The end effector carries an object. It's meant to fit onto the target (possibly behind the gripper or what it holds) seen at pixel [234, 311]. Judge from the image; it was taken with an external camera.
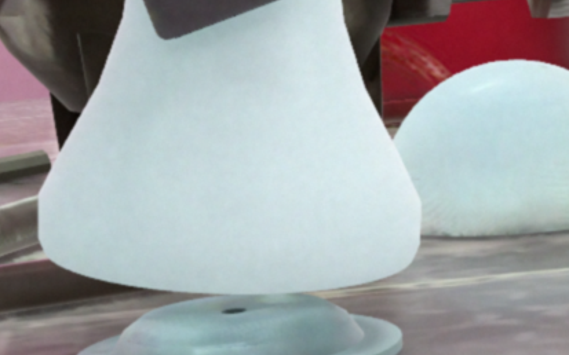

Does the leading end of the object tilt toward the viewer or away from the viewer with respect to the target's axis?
away

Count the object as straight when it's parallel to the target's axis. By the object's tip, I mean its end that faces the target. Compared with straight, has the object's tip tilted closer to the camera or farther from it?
Farther from the camera.

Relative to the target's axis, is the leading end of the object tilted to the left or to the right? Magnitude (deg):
6° left

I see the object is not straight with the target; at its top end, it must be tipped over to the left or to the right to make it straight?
It must be tipped to the left.

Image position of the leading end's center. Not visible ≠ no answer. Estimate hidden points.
(228, 247)

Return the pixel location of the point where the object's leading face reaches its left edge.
(39, 244)

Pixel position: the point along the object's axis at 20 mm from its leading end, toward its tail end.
(231, 118)

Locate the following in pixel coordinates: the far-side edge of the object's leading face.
(226, 208)

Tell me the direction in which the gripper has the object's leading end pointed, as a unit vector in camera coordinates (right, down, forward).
[-0.02, 0.98, 0.21]

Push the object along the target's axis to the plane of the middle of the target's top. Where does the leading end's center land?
(234, 311)

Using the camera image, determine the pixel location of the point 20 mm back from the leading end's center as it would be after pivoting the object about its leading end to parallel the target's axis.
(216, 117)

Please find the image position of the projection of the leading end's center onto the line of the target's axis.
(228, 247)

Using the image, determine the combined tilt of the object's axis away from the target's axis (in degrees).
8
